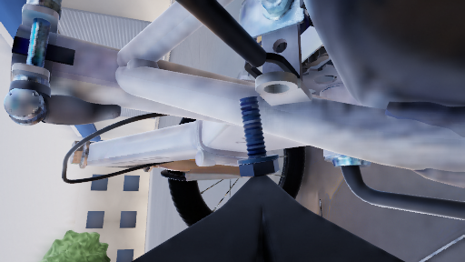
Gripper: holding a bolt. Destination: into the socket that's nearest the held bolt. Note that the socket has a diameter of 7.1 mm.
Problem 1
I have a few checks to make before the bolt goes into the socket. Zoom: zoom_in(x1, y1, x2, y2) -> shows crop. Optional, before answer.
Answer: zoom_in(160, 60, 320, 220)
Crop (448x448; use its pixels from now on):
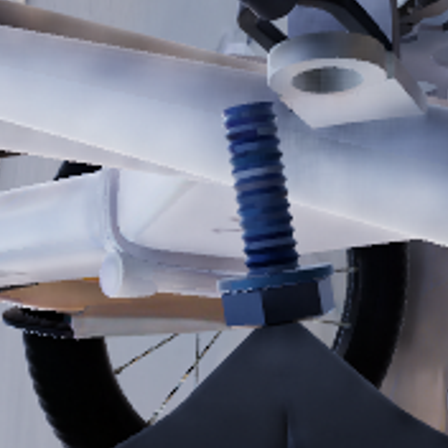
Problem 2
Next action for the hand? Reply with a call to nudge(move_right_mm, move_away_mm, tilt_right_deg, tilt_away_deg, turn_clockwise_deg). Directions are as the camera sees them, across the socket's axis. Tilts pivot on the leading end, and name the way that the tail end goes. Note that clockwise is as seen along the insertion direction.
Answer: nudge(8.1, -0.6, -9, -11, 0)
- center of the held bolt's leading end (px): [247, 108]
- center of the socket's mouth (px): [326, 80]
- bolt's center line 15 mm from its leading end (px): [271, 252]
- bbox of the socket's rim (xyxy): [291, 67, 362, 93]
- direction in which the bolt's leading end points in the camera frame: [-0.15, -0.99, 0.06]
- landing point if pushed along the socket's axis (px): [248, 84]
